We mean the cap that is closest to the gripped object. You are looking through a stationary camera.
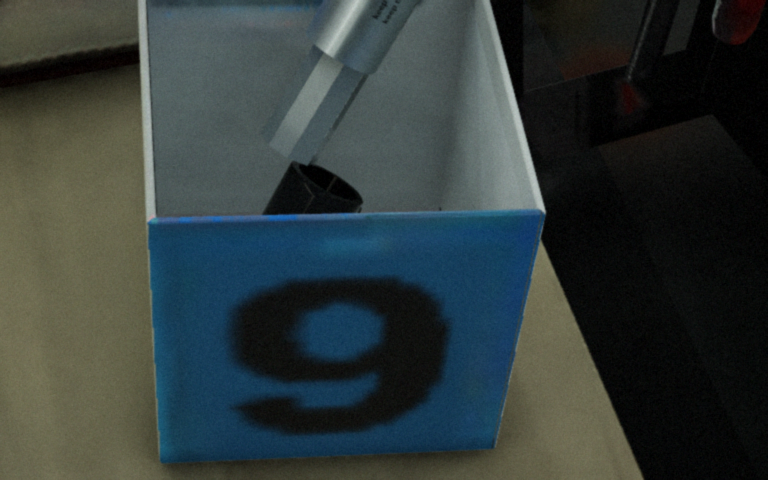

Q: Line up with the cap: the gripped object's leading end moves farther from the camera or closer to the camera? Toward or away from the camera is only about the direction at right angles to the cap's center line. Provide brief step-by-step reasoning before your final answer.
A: Leading end at (288, 147), cap at (327, 181)
Gap along the axis ≈ 4.5 mm
Pushed straight in, it lands at (279, 162)
Its miss has a component of 7.6 px closer to the camera
Scale that way ≈ 0.98 px/mm
Offset = 7.6 / 0.98 = 7.8 mm
=> farther
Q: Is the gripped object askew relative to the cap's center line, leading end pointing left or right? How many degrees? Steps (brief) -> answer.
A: Leading end at (288, 147)
30 mm back along its center line: (345, 51)
If it were straight, that would be at (344, 49)
The difference has a component of 2.2 px right
At about 3.92 px/mm, that's 2.2 / 3.92 = 0.6 mm
Its tail end leans asin(0.6 / 30) = 1° that way, so its leading end points left
=> 1 degree left
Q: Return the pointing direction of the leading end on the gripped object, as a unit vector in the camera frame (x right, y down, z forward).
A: [-0.51, 0.80, 0.31]
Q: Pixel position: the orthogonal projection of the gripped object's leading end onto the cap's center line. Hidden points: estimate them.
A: (336, 167)
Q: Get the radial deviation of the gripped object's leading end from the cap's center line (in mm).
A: 15.6
